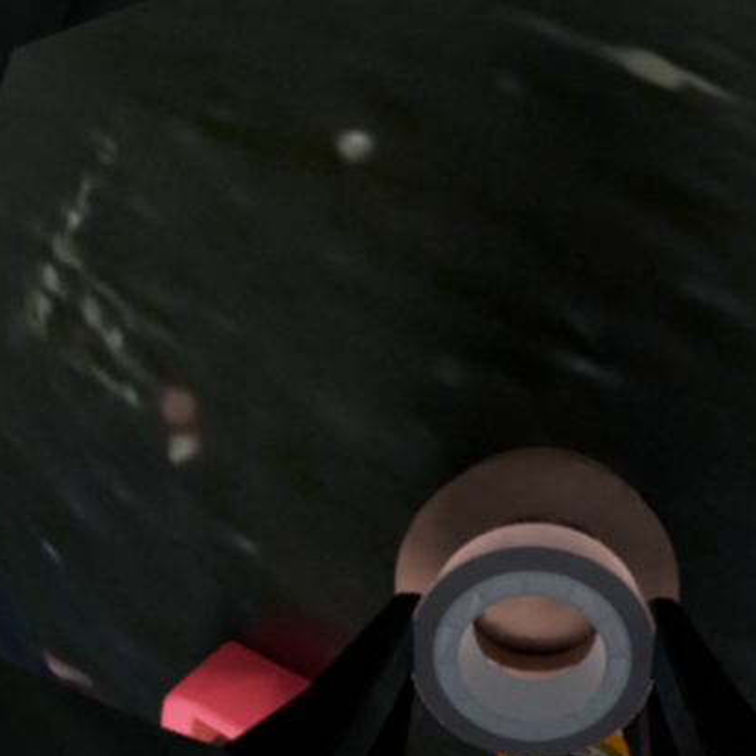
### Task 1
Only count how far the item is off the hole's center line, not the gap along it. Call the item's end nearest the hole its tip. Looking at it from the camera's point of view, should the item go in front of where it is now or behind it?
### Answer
behind
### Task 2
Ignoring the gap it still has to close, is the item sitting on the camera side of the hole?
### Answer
Yes
